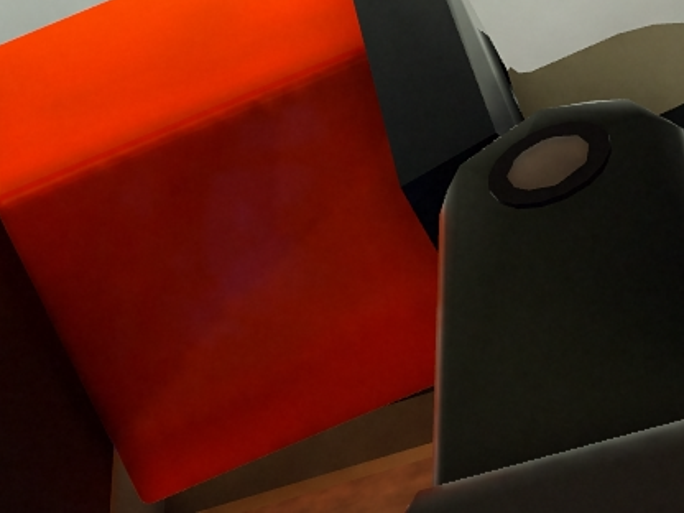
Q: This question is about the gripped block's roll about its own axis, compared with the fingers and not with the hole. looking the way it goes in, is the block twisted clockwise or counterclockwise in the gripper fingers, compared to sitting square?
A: counterclockwise
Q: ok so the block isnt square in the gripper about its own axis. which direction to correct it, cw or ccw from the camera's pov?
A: cw
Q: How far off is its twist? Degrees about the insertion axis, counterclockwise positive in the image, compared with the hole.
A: +9
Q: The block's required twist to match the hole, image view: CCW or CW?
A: CW
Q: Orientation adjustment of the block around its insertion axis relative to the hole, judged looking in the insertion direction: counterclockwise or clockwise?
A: clockwise
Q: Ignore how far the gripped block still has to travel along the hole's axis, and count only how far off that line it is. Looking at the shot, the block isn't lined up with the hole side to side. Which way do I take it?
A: Left
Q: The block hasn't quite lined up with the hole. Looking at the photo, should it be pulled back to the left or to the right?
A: It should be pulled back to the left.
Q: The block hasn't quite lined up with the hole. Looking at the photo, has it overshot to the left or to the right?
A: It has overshot to the right.
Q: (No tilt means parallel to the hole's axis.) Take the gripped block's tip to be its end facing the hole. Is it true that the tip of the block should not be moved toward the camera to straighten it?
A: No
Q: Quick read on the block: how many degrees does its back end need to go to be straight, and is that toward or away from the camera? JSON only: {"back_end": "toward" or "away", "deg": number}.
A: {"back_end": "away", "deg": 5}
